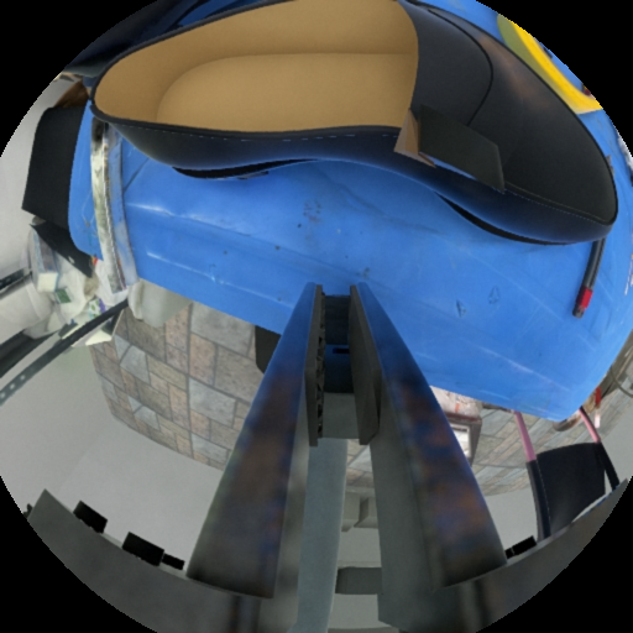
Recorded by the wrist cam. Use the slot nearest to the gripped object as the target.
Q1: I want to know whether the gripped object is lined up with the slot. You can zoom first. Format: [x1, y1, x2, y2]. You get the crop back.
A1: [260, 260, 390, 390]
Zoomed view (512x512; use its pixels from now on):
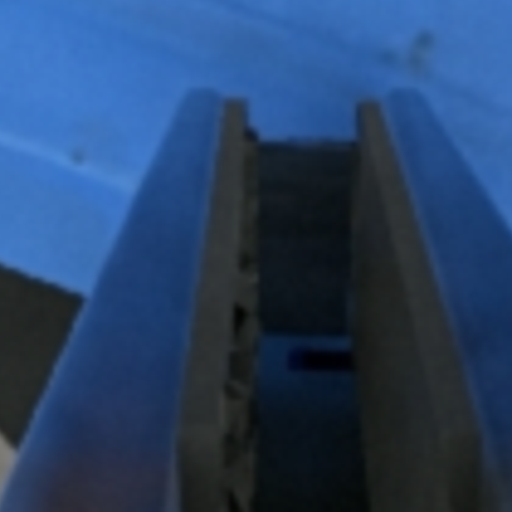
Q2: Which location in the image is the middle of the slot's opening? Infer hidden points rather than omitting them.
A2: (358, 361)
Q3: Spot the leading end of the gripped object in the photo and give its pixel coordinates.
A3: (301, 336)
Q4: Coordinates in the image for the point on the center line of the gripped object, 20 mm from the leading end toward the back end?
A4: (307, 143)
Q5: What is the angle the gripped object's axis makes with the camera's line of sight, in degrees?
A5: 57.4°
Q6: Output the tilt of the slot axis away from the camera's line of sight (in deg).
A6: 55.7°
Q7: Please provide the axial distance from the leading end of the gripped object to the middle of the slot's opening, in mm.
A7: 2.9 mm
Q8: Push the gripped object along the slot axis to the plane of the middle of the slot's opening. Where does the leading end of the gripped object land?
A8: (301, 360)
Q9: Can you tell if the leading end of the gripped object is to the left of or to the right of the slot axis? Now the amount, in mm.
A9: Left, 5.7 mm
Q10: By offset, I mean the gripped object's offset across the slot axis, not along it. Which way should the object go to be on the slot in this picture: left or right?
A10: right
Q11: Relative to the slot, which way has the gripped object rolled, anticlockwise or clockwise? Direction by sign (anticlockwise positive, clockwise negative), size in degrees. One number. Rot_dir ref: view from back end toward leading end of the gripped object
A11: -0.2
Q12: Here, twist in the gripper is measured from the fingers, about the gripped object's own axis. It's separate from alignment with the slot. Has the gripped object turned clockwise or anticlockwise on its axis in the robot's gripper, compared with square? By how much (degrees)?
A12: Clockwise, 4.0°
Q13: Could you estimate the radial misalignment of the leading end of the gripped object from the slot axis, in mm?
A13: 5.7 mm
